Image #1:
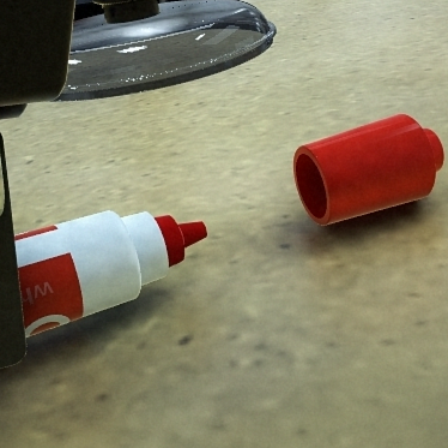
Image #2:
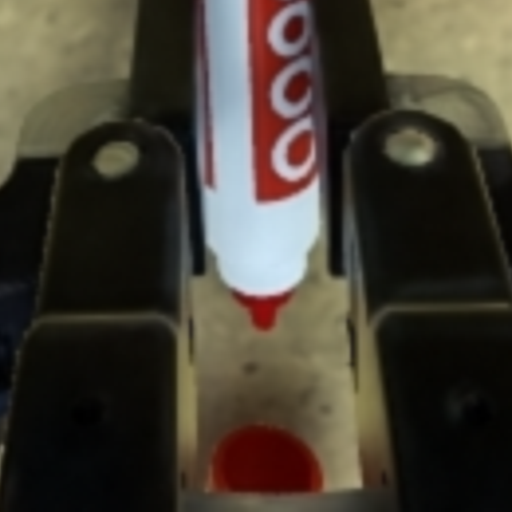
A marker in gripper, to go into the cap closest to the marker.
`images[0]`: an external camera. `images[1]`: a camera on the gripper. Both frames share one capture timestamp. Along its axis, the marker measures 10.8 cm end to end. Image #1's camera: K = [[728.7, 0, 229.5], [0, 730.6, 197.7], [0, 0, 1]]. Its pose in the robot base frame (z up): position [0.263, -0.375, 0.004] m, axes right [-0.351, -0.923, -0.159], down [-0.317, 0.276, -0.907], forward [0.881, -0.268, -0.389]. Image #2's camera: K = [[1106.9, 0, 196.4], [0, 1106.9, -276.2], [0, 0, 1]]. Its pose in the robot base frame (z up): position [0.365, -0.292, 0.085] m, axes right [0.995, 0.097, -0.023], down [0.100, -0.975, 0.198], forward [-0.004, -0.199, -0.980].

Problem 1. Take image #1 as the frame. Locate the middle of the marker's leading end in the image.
(203, 229)
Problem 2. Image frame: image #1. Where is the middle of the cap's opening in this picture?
(310, 186)
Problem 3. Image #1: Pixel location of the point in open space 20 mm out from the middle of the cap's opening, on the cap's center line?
(217, 214)
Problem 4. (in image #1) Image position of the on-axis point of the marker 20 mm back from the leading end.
(101, 260)
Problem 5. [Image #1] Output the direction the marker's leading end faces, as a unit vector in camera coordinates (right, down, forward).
[0.87, -0.26, 0.42]
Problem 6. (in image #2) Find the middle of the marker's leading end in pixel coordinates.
(263, 321)
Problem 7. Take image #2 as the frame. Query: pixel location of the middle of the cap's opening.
(267, 469)
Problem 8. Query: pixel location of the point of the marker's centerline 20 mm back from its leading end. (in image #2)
(259, 202)
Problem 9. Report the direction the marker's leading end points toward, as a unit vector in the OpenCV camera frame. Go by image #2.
[0.05, 0.96, 0.26]
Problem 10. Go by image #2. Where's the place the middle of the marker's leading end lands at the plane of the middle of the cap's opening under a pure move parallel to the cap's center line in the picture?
(246, 464)
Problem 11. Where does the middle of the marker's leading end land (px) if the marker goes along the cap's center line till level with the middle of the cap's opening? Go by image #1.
(318, 194)
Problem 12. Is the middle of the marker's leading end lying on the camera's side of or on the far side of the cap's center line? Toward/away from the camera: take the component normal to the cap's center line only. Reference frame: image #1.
camera's side
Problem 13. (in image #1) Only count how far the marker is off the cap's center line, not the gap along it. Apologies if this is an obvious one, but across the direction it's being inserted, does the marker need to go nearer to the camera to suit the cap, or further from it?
further
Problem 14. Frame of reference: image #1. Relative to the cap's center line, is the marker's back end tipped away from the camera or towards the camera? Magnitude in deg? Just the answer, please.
9° towards
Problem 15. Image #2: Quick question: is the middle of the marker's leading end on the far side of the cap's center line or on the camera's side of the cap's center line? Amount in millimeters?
0.2 mm to the far side
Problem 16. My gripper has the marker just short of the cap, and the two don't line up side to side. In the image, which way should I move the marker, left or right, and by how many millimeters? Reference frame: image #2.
Right, 3.2 mm
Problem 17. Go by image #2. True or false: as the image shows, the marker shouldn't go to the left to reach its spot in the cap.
True
